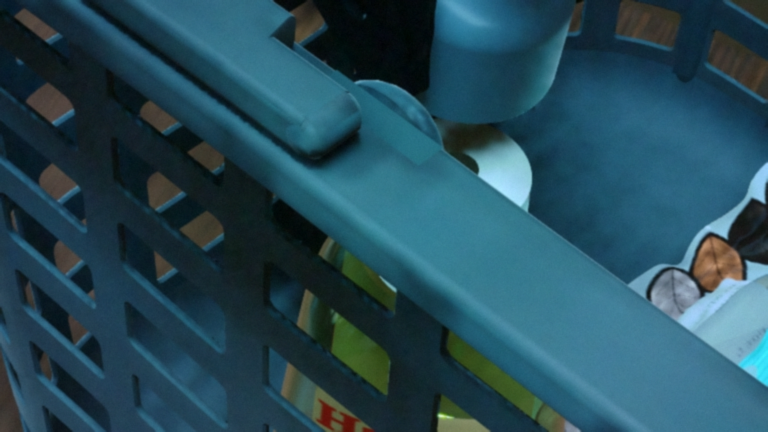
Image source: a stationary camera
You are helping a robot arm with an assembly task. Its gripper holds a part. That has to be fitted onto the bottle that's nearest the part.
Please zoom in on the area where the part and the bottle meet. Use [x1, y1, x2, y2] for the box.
[260, 0, 630, 370]
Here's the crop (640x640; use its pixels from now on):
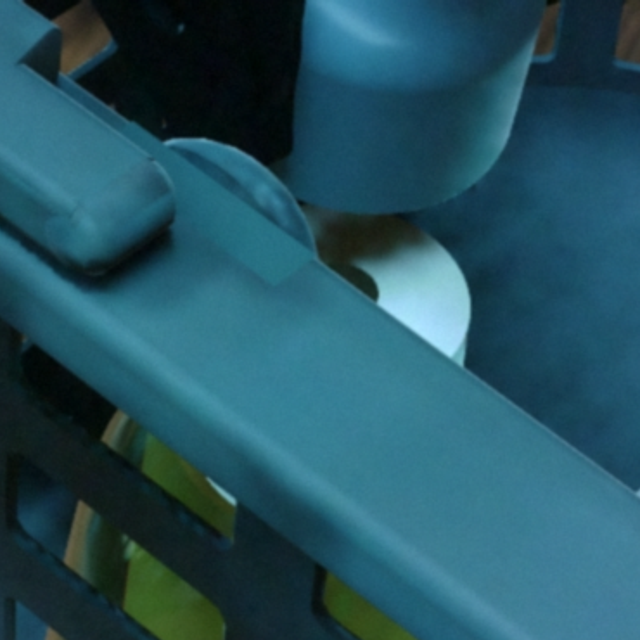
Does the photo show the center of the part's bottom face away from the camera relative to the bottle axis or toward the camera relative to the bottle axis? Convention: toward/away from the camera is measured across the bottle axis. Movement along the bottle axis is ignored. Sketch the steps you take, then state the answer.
Leading end at (352, 86), bottle at (341, 291)
Gap along the axis ≈ 19.1 mm
Pushed straight on, it lands at (334, 213)
Its miss has a component of 75.9 px away from the camera
Scale that way ≈ 6.8 px/mm
Offset = 75.9 / 6.8 = 11.2 mm
=> away
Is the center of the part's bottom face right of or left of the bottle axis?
left
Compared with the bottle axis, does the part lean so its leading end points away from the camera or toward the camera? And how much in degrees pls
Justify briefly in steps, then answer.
If it were straight, the part would be seen about 46° from end-on
It's seen about 41° from end-on
Its upper end leans 46 - 41 = 5° toward the camera, so its leading end points away from the camera
=> 5° away
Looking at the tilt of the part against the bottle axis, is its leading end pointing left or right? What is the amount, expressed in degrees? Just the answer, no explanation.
5° left
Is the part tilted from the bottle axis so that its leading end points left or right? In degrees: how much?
5° left
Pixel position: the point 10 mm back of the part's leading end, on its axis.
(369, 23)
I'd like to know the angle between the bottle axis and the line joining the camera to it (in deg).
43
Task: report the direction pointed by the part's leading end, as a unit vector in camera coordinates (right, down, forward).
[-0.15, 0.58, 0.80]
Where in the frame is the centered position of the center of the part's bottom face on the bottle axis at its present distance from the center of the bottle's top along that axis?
(360, 164)
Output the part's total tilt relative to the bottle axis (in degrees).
7
